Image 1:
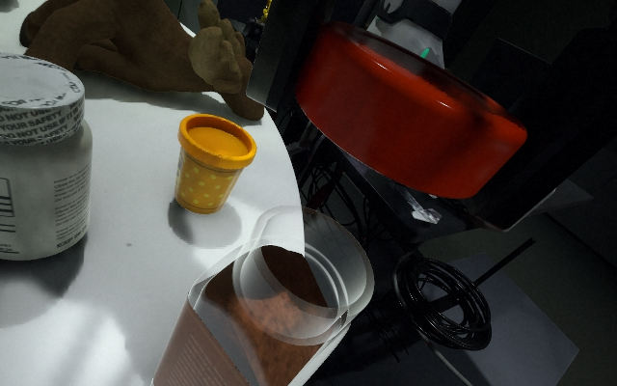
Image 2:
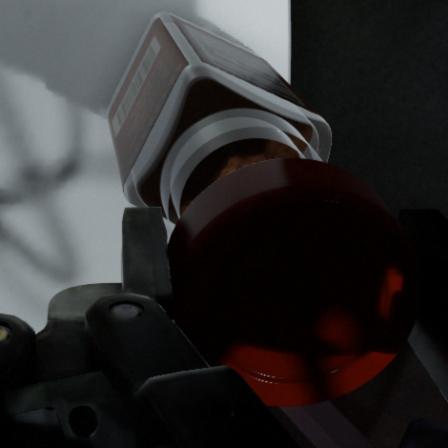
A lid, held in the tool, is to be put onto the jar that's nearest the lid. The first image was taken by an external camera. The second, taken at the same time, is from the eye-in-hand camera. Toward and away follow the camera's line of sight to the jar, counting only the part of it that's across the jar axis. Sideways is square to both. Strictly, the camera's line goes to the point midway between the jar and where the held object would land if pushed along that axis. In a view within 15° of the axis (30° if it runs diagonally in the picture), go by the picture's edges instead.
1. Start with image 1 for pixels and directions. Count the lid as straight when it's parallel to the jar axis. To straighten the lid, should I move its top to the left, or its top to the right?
Top to the right

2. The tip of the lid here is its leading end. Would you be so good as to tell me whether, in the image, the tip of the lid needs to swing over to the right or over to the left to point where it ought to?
It needs to swing 2° over to the left.

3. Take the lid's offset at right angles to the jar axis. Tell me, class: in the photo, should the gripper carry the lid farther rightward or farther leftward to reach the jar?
It should carry it farther rightward.

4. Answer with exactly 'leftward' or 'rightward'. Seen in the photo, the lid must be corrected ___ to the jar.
rightward

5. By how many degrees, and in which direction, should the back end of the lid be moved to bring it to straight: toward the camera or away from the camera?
2°, away from the camera

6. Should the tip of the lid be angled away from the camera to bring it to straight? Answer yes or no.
no

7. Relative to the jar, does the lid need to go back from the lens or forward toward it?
Forward toward the lens, 3 mm.

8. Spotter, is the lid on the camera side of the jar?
No

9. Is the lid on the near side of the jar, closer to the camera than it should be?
No
